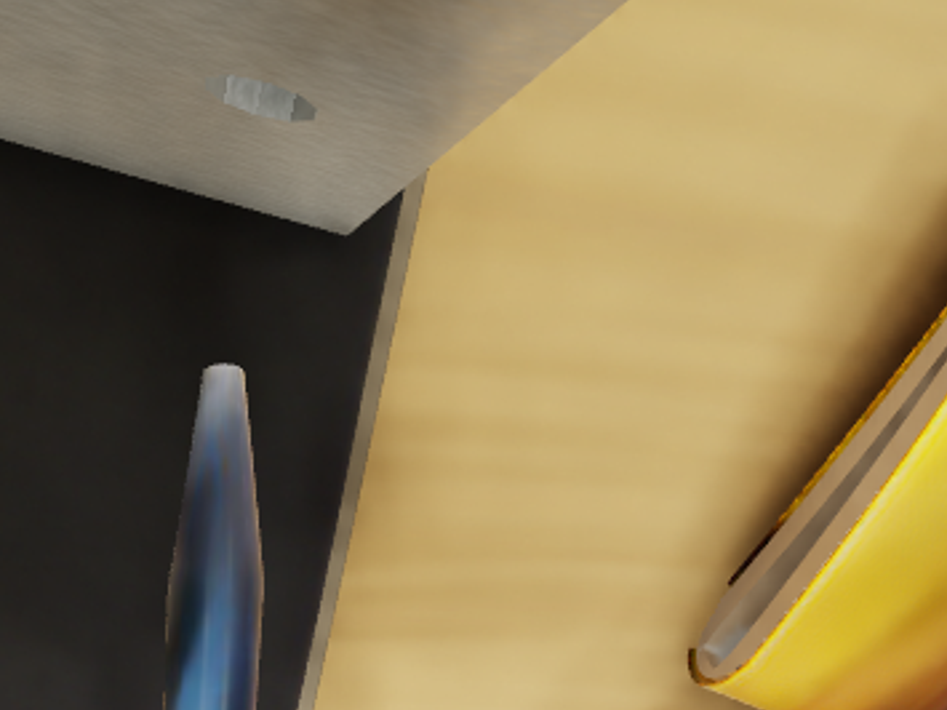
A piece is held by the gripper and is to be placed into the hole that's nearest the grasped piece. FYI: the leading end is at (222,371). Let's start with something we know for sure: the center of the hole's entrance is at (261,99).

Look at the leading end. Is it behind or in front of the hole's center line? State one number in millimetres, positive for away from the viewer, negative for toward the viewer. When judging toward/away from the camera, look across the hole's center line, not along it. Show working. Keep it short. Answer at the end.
Leading end at (222,371), hole at (261,99)
Gap along the axis ≈ 21.5 mm
Pushed straight in, it lands at (283,85)
Its miss has a component of 19.5 px toward the viewer
Scale that way ≈ 3.34 px/mm
Offset = 19.5 / 3.34 = 5.8 mm
Final answer: -5.8
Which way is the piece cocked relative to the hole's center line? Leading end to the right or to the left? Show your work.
Leading end at (222,371)
20 mm back along its center line: (218,588)
If it were straight, that would be at (178,582)
The difference has a component of 38.8 px to the right
At about 9.53 px/mm, that's 38.8 / 9.53 = 4.1 mm
Its back end leans asin(4.1 / 20) = 12° that way, so its leading end points to the left
Final answer: left
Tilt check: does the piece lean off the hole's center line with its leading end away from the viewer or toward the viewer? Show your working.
If it were straight, the piece would be seen about 89° from end-on
It's seen about 72° from end-on
Its back end leans 89 - 72 = 17° toward the viewer, so its leading end points away from the viewer
Final answer: away
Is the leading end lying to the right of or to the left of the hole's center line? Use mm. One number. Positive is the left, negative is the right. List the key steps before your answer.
Leading end at (222,371), hole at (261,99)
Gap along the axis ≈ 21.5 mm
Pushed straight in, it lands at (283,85)
Its miss has a component of 19.0 px to the right
Scale that way ≈ 11.36 px/mm
Offset = 19.0 / 11.36 = 1.7 mm
Final answer: -1.7
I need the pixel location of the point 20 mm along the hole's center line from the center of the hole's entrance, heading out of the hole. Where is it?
(209,352)
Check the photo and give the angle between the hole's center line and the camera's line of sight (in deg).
78
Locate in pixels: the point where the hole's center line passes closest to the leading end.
(206,368)
